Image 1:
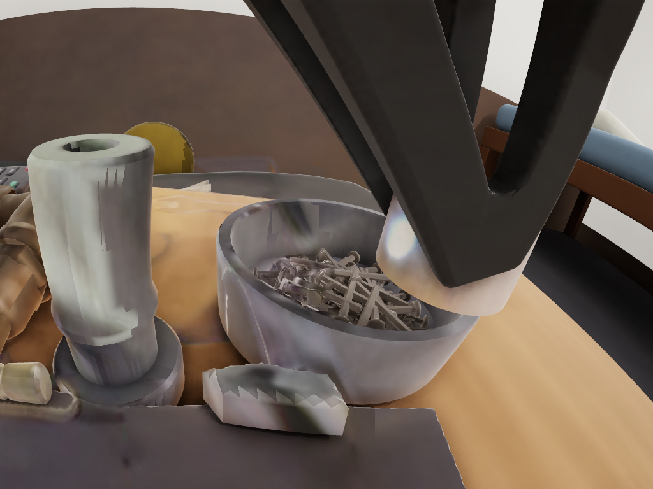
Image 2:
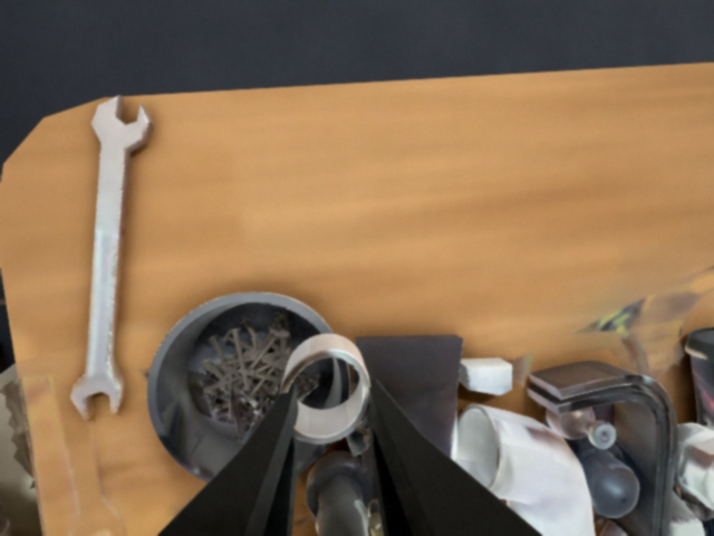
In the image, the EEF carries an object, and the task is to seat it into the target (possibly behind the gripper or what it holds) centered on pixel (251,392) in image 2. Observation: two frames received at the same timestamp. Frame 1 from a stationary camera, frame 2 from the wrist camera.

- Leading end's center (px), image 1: [442, 273]
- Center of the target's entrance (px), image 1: [356, 247]
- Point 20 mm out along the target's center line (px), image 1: [376, 180]
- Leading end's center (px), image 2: [325, 373]
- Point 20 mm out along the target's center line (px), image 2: [236, 418]
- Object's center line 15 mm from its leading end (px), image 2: [325, 391]
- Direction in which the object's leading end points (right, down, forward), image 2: [-0.10, -0.04, 0.99]
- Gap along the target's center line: 10.5 mm
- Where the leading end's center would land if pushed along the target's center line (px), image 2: [325, 363]
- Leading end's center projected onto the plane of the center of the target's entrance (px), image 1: [424, 313]
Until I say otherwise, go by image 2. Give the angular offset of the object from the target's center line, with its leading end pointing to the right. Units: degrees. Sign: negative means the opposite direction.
0
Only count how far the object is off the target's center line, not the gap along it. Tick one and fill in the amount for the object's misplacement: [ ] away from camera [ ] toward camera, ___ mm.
Toward camera, 18.0 mm
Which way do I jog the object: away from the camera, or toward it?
away
